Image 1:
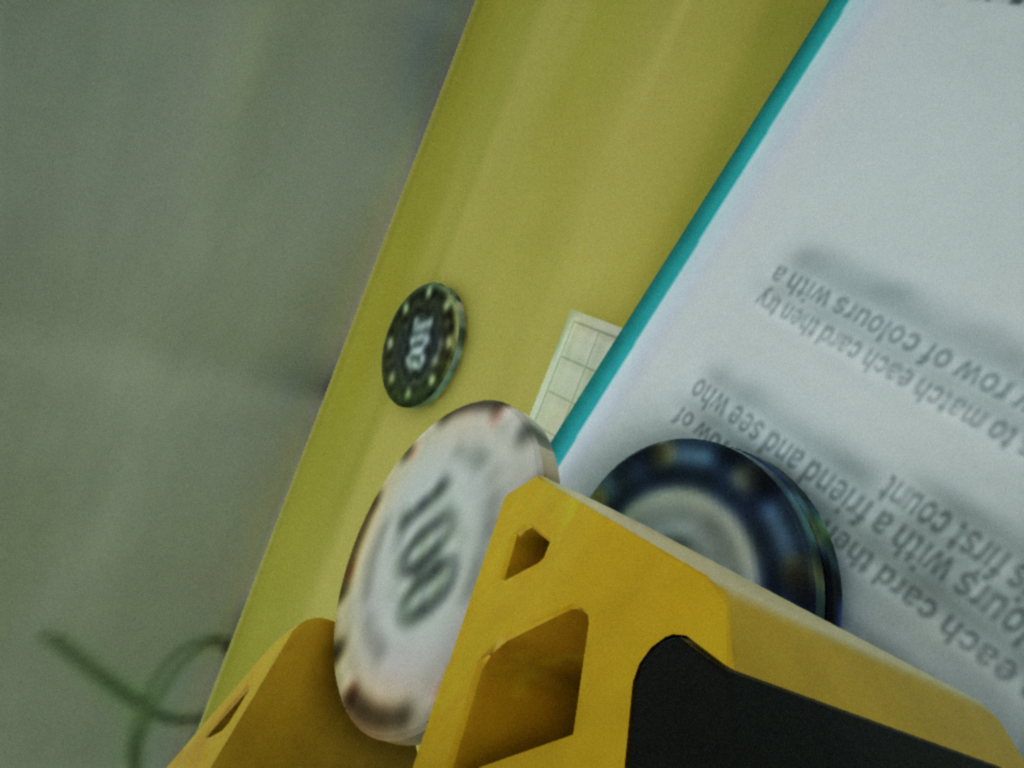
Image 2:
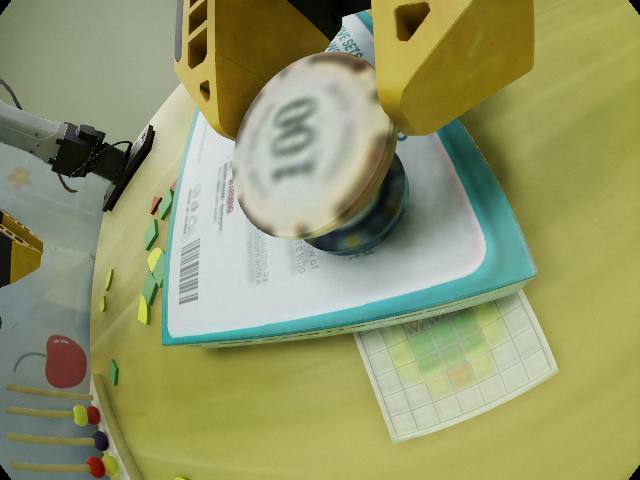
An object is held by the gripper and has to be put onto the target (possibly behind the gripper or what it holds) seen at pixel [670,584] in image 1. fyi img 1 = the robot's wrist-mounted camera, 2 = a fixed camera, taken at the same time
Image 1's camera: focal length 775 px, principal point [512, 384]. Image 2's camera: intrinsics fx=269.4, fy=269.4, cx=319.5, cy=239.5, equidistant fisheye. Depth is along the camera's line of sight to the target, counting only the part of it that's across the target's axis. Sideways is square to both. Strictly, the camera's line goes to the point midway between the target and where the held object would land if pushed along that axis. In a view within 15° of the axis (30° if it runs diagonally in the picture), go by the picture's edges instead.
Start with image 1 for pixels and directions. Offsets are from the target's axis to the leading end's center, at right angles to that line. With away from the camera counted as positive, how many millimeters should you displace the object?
-10 mm
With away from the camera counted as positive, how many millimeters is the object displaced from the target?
10 mm
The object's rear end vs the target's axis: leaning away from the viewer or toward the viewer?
Away
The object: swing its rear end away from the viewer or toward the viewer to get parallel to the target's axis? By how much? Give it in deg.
Toward, 6°
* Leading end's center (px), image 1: [447, 563]
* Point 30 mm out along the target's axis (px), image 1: [505, 566]
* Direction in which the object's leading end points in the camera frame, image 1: [0.76, 0.43, 0.49]
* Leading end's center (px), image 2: [304, 140]
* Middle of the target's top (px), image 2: [341, 188]
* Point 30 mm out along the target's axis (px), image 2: [281, 132]
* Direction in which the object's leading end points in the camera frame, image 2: [0.58, 0.05, 0.81]
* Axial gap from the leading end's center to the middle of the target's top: 31 mm
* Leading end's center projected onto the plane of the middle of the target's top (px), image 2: [364, 201]
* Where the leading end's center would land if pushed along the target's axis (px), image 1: [615, 580]
